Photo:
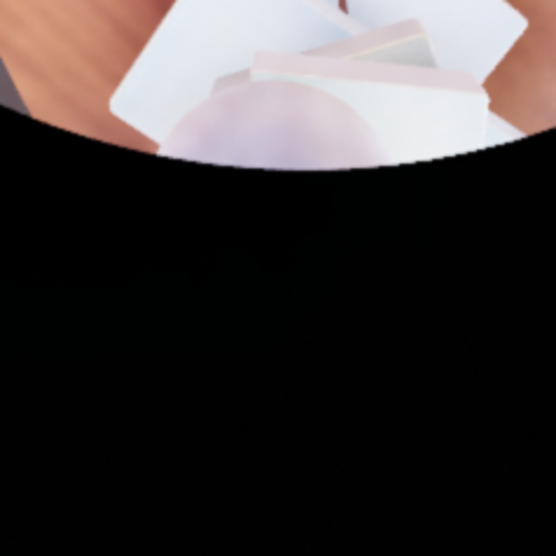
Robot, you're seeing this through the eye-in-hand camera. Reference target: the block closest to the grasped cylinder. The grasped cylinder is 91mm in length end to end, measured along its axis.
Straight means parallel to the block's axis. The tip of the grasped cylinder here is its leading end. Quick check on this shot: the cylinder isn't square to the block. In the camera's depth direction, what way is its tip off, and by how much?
Away from the camera, 5°
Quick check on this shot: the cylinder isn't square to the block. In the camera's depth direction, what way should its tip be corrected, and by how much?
Toward the camera, 5°
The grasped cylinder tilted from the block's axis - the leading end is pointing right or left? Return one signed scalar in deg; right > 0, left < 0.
-1
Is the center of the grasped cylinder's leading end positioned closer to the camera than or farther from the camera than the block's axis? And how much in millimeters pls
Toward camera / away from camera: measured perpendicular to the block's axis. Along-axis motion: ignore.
Closer, 0.7 mm
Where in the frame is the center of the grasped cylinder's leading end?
x=272, y=205
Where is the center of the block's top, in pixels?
x=357, y=201
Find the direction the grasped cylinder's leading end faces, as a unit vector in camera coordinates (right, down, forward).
[-0.03, -0.04, 1.00]
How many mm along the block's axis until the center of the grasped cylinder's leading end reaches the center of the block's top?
2.9 mm
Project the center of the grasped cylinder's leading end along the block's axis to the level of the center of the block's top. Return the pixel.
x=272, y=198
